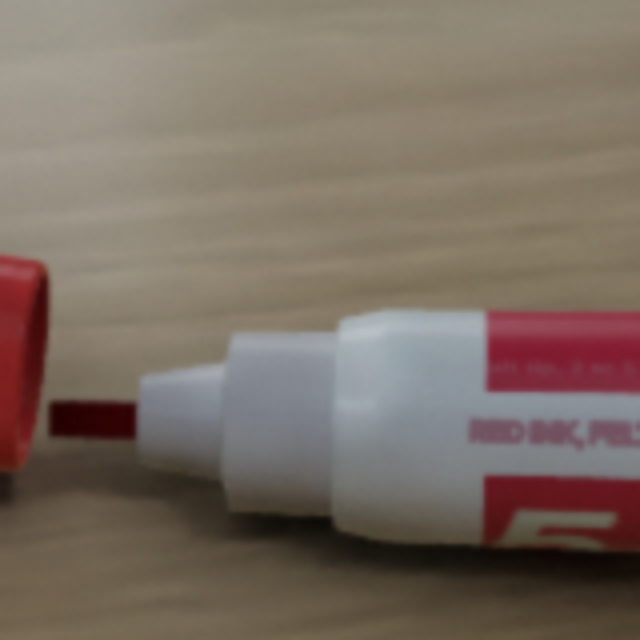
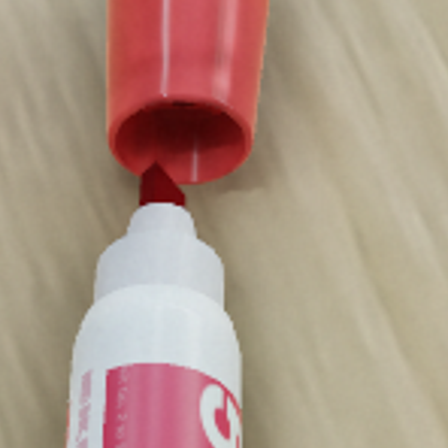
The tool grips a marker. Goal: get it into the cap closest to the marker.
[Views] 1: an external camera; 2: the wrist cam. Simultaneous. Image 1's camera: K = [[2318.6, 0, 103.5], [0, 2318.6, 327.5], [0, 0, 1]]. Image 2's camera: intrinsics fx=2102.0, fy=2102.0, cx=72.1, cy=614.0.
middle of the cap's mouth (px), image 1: [32, 366]
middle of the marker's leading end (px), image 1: [52, 418]
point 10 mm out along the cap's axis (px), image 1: [170, 382]
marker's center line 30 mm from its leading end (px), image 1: [472, 427]
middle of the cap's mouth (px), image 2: [179, 142]
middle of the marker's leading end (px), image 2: [157, 172]
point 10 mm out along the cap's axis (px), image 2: [175, 223]
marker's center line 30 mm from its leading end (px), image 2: [147, 406]
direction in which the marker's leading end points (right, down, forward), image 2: [0.05, -0.86, 0.51]
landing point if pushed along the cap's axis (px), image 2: [158, 158]
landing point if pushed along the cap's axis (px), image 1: [27, 415]

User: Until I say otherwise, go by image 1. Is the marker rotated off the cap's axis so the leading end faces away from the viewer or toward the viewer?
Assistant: away

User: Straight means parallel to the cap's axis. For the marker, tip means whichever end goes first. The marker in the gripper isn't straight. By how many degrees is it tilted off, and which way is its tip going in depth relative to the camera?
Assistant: 3°, tip away from the camera

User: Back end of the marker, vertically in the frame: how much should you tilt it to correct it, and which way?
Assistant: 5°, down

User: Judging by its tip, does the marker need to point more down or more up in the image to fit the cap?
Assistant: up

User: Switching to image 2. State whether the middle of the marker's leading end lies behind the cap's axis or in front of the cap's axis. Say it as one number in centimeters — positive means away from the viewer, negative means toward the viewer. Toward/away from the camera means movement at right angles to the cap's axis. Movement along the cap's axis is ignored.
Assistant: 0.3

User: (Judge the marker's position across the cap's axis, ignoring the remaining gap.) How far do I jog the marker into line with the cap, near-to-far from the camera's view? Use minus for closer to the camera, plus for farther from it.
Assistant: -3 mm

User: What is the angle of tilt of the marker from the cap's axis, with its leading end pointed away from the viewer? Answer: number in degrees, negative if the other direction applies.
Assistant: 6

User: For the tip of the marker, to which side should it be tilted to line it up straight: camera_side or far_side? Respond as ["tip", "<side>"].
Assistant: ["tip", "camera_side"]
